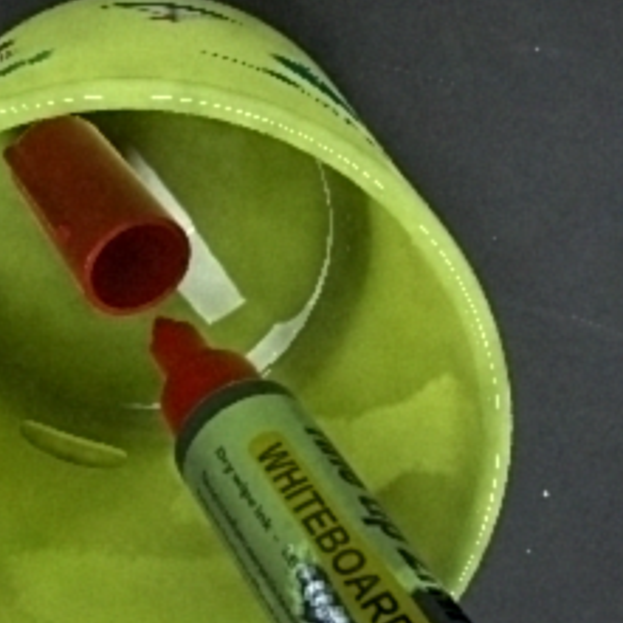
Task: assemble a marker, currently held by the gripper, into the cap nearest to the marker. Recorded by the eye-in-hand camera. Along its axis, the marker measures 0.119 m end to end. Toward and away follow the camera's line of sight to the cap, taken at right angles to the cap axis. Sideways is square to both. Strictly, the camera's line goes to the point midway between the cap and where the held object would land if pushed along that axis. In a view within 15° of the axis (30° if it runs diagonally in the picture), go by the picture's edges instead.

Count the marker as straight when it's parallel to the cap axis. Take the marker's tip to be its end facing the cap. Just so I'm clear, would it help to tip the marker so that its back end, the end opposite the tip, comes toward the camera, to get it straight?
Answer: No

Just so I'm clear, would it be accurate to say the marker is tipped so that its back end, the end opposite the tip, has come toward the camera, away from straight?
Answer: Yes

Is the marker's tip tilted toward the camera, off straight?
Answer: No.

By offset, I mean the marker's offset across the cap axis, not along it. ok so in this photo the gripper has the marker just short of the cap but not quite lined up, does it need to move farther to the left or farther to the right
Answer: farther to the right

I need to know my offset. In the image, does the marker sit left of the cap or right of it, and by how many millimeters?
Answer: Left of it, 2 mm
